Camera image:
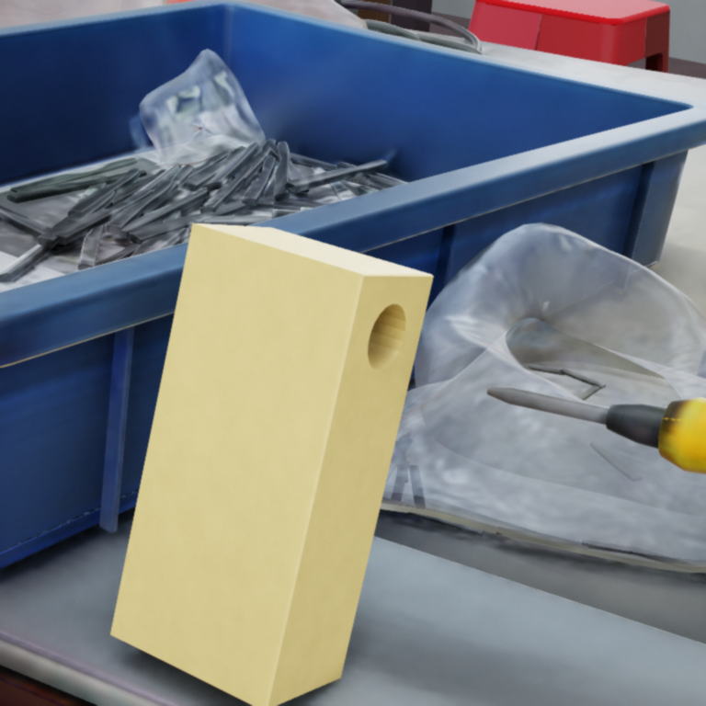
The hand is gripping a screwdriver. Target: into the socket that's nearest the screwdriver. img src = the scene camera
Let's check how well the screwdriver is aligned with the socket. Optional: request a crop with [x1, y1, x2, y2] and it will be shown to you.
[260, 180, 660, 580]
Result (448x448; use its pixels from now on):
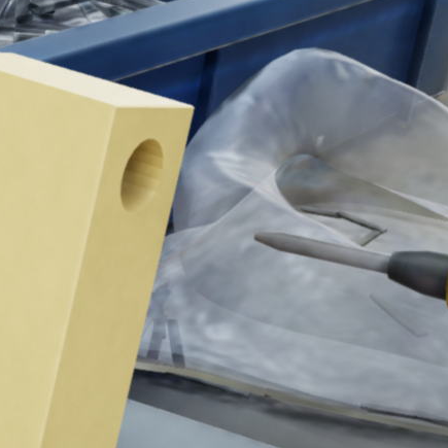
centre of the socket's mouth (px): [142, 176]
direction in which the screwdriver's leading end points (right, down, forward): [-0.85, -0.18, 0.50]
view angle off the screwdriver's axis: 66°
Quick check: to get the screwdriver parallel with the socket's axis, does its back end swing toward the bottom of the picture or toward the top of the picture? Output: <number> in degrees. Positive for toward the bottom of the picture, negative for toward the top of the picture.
6
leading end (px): [256, 236]
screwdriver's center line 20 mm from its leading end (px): [359, 258]
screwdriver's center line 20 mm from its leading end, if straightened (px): [356, 269]
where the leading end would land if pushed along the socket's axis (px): [133, 195]
